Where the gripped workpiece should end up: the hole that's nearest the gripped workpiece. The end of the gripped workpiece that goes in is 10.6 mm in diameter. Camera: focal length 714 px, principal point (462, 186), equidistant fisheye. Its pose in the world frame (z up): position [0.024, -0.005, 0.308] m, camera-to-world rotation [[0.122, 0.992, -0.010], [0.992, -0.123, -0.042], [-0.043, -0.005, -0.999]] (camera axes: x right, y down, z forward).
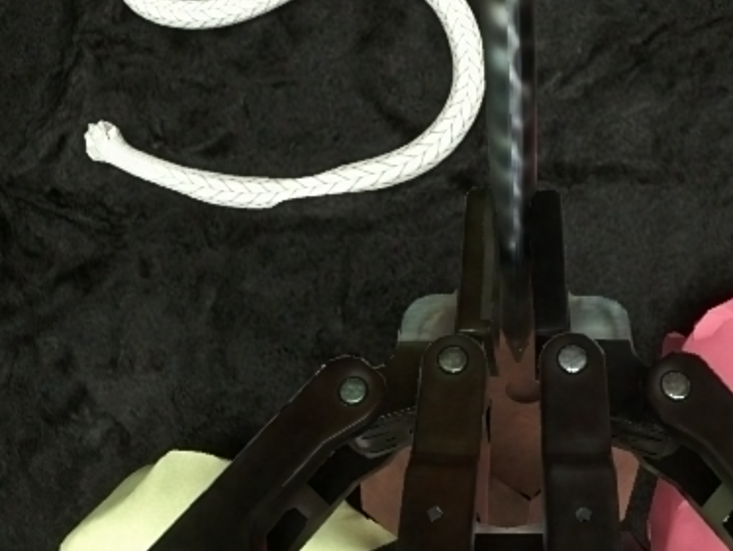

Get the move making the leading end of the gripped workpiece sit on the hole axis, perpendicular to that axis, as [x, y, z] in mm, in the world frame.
[-0.8, 3.6, -3.5]

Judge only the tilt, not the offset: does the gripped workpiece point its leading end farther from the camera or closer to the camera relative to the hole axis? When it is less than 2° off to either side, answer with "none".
farther

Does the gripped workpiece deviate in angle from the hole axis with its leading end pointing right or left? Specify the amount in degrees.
right, 4°

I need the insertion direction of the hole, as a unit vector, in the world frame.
[0.91, -0.17, -0.39]

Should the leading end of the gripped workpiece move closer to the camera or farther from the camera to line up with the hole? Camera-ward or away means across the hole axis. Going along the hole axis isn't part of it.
farther

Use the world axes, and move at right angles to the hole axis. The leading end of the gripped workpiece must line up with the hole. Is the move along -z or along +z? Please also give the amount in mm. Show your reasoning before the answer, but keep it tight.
Move right ≈ 3.1 mm, along [0.21, 0.97, 0.07]
Move farther from the camera ≈ 4.1 mm, along [-0.37, 0.14, -0.92]
z: 3.1 × 0.07 + 4.1 × -0.92 = -3.6 mm
Answer: -z, 3.6 mm

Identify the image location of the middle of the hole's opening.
(524, 391)

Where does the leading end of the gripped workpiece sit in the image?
(517, 359)

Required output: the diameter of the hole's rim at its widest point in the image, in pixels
40 px

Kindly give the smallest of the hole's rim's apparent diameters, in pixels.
25 px

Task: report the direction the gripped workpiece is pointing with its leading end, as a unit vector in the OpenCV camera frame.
[0.07, 0.73, 0.68]

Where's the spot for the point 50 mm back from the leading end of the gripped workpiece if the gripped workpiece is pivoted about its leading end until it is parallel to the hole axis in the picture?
(533, 200)

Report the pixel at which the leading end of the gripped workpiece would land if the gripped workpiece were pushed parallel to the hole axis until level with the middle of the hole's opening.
(513, 398)

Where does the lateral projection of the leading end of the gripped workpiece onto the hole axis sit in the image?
(529, 352)
